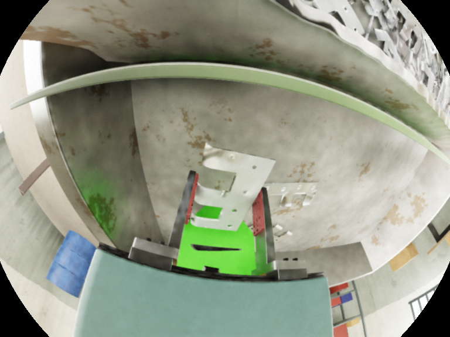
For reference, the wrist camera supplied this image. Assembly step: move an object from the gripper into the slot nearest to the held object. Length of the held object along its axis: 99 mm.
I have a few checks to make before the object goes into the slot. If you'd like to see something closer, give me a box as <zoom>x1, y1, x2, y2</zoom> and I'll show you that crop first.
<zoom>130, 120, 320, 310</zoom>
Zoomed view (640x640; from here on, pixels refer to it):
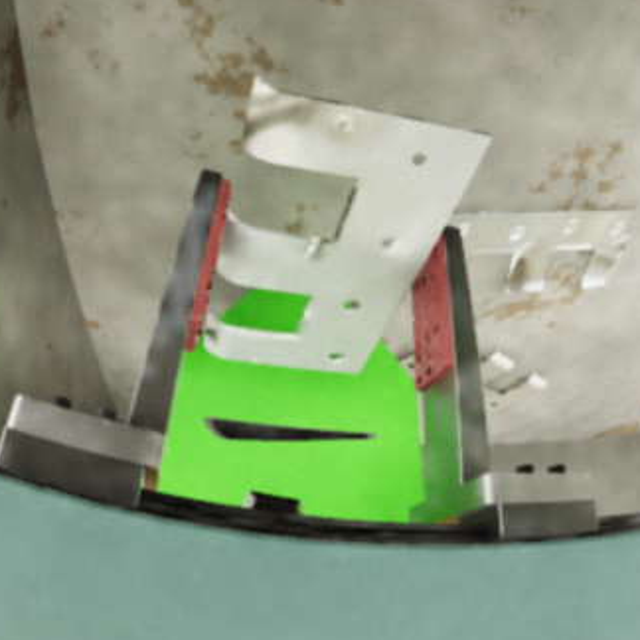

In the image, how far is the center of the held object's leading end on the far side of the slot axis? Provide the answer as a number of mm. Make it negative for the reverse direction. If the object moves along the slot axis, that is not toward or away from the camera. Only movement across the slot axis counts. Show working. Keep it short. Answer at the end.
Leading end at (281,363), slot at (289,436)
Gap along the axis ≈ 25.0 mm
Pushed straight in, it lands at (276,401)
Its miss has a component of 33.2 px to the far side
Scale that way ≈ 2.45 px/mm
Offset = 33.2 / 2.45 = 13.6 mm
Answer: 13.6

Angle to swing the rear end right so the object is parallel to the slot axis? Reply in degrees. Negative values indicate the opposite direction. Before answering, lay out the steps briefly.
Leading end at (281,363)
50 mm back along its center line: (319,266)
If it were straight, that would be at (294,257)
The difference has a component of 26.1 px right
At about 3.9 px/mm, that's 26.1 / 3.9 = 6.7 mm
Its rear end leans asin(6.7 / 50) = 8° that way, so its leading end points left
Answer: -8

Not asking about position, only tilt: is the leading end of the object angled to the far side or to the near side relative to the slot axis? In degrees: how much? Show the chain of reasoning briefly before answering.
Leading end at (281,363)
50 mm back along its center line: (319,266)
If it were straight, that would be at (294,257)
The difference has a component of 4.2 px to the near side
At about 2.78 px/mm, that's 4.2 / 2.78 = 1.5 mm
Its rear end leans asin(1.5 / 50) = 2° that way, so its leading end points to the far side
Answer: Far side, 2°
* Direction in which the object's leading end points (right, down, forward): [-0.25, 0.76, 0.60]
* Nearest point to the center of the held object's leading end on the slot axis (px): (295,402)
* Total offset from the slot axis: 14.9 mm
